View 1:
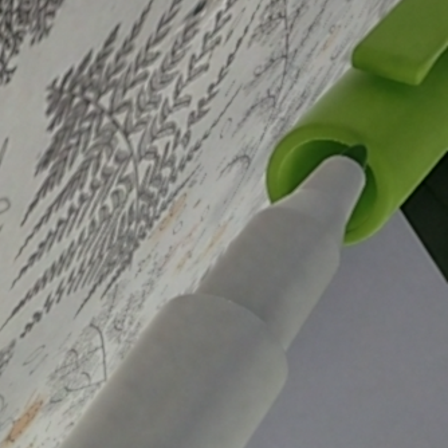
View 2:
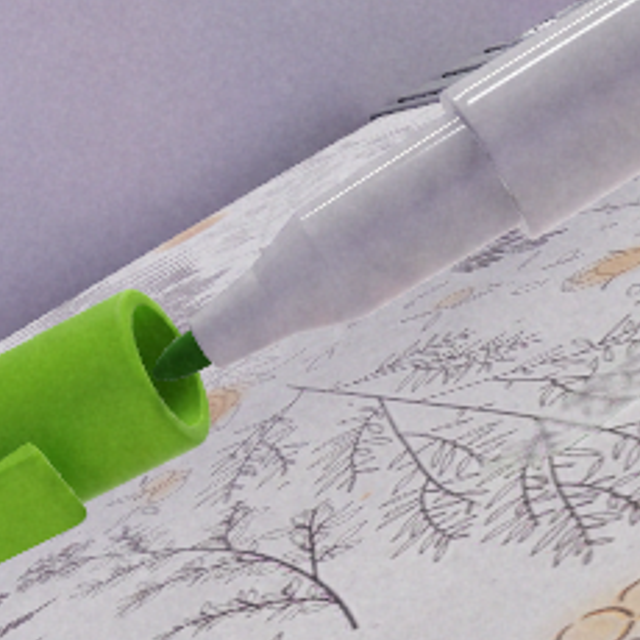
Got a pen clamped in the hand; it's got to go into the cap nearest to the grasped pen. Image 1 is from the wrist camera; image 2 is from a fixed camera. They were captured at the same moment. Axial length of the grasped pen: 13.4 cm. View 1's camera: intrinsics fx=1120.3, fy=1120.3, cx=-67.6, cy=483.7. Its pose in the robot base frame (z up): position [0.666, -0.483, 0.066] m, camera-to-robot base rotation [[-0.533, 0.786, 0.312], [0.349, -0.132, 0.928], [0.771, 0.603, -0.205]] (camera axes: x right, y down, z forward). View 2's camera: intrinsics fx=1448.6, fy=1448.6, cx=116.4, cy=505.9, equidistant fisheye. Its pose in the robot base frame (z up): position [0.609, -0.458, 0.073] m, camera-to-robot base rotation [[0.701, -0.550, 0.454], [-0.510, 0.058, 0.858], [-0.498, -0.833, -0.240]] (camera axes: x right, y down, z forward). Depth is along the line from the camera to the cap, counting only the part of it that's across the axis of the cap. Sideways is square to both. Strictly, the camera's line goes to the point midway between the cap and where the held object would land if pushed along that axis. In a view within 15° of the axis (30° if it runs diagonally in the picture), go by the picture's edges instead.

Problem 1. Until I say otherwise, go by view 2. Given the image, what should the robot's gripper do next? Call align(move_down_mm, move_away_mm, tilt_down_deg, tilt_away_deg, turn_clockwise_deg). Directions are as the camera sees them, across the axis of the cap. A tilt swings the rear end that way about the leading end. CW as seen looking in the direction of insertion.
align(-0.3, 5.3, 6, -9, 0)
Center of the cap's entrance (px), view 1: [326, 187]
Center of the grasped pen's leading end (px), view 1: [362, 146]
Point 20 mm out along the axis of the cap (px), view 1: [212, 311]
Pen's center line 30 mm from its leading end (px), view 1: [177, 410]
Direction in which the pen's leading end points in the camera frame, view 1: [0.57, -0.72, 0.38]
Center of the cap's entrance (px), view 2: [167, 365]
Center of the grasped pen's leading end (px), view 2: [153, 376]
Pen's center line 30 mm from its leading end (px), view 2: [575, 111]
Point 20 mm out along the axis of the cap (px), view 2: [447, 227]
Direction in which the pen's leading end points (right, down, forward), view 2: [-0.83, 0.51, 0.23]
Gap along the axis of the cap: 1 mm
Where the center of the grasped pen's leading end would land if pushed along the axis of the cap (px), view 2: [144, 381]
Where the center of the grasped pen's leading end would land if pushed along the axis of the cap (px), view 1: [366, 143]
